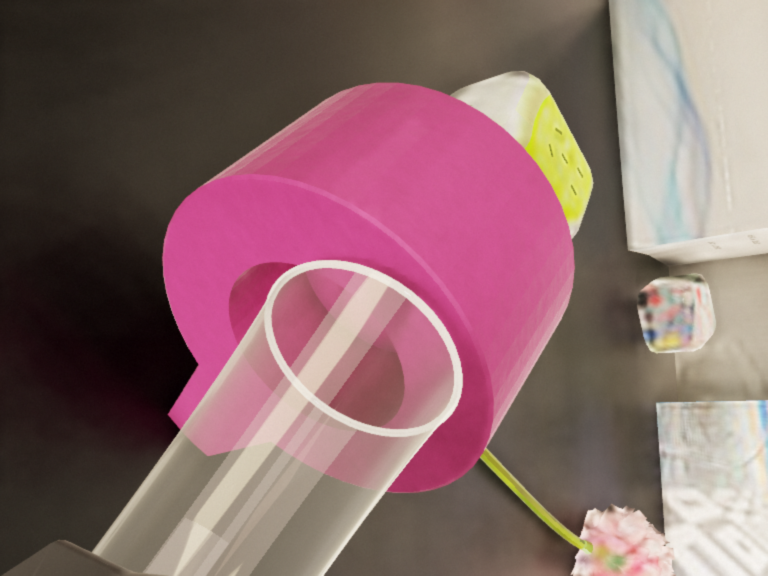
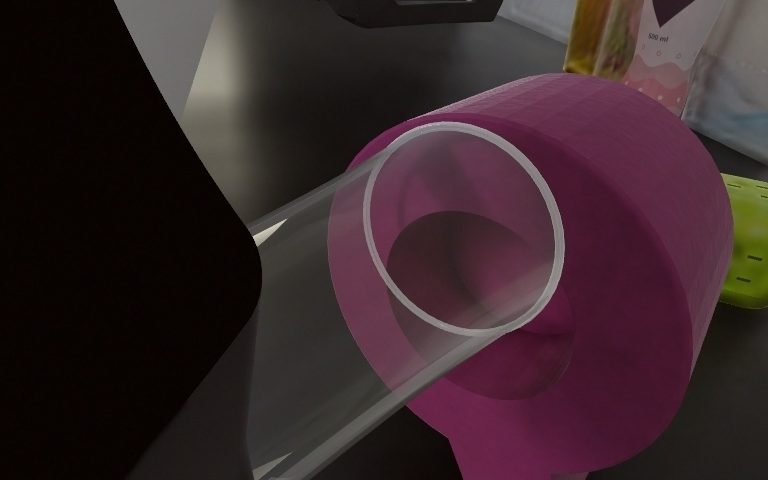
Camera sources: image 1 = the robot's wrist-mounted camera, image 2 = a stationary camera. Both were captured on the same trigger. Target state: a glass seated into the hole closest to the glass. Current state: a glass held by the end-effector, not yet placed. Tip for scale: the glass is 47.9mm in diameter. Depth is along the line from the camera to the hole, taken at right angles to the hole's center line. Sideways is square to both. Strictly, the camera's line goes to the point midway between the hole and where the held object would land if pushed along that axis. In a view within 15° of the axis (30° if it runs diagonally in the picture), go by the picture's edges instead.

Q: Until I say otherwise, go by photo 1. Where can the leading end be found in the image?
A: (360, 351)

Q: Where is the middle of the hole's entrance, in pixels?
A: (312, 351)

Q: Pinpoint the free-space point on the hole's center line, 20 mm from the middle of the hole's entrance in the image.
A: (264, 403)

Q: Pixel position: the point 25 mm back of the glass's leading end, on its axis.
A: (304, 429)

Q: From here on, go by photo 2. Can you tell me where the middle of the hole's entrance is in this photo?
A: (469, 309)

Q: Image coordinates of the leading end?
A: (453, 233)

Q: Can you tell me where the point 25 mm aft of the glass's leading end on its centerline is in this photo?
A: (386, 276)

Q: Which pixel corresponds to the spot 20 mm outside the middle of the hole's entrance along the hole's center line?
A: (424, 352)

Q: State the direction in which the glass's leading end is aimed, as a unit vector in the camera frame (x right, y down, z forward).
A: [0.58, -0.31, 0.75]

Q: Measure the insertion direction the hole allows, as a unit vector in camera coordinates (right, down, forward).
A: [0.61, -0.38, 0.70]

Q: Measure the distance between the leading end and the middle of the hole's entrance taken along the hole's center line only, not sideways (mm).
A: 7.6

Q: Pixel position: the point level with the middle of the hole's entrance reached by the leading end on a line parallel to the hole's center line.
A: (471, 221)

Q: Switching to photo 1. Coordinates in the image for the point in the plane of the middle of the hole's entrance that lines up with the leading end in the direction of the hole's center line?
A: (377, 331)

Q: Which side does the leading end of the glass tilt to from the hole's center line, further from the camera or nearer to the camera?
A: further

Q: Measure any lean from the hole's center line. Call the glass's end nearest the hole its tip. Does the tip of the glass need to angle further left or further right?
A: Further right

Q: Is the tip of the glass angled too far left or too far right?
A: Too far left

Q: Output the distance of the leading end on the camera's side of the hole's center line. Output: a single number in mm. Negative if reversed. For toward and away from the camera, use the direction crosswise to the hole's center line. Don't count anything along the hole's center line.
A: 22.1

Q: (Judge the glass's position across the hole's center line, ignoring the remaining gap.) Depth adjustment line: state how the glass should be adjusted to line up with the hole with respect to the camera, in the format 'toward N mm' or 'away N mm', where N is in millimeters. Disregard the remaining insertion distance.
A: away 22.1 mm

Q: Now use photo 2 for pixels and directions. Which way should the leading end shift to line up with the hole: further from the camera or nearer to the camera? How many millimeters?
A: 17.9 mm further
